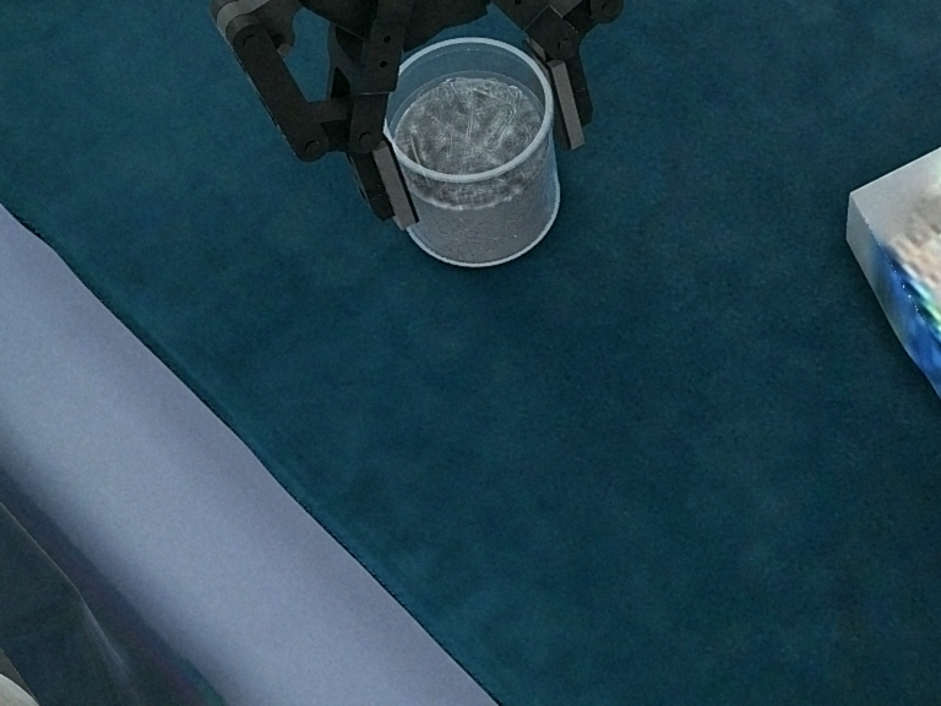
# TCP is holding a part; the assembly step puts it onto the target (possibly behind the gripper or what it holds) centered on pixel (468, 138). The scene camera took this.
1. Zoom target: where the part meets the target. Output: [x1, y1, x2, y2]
[310, 0, 600, 290]
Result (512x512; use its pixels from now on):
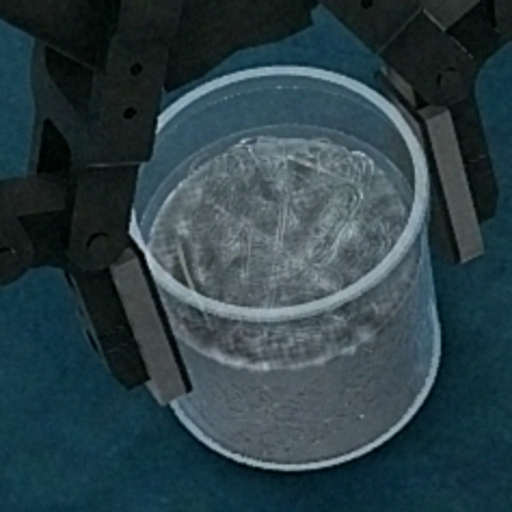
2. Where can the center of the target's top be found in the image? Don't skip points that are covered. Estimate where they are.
(280, 243)
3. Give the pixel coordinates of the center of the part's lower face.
(277, 210)
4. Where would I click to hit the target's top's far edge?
(258, 124)
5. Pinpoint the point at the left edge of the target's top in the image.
(134, 270)
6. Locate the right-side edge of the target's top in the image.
(425, 216)
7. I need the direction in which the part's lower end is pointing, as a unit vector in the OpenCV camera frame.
[0.09, 0.49, 0.87]
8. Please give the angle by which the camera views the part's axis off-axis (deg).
35°
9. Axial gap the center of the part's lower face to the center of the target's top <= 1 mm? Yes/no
no
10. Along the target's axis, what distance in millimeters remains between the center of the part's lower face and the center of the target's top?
15.3 mm
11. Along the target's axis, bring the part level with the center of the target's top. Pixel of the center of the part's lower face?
(285, 253)
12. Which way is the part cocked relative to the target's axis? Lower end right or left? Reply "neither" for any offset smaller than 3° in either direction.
neither
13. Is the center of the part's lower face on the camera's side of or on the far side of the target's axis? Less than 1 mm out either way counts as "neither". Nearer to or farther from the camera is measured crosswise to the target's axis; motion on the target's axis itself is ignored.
camera's side
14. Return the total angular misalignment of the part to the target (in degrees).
1°
